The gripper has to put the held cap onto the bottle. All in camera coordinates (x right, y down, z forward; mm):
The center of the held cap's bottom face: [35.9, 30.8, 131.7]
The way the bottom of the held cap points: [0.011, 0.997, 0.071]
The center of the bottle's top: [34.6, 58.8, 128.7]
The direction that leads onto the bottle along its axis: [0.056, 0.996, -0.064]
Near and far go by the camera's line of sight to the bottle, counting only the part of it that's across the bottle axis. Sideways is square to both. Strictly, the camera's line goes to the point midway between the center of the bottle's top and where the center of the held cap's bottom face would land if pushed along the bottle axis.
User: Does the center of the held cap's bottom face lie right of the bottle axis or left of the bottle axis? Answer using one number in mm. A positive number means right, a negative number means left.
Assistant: 2
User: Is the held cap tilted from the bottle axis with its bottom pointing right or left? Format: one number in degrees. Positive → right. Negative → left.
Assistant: -4
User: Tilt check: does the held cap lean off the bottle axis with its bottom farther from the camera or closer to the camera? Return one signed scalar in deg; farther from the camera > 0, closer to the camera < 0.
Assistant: 7
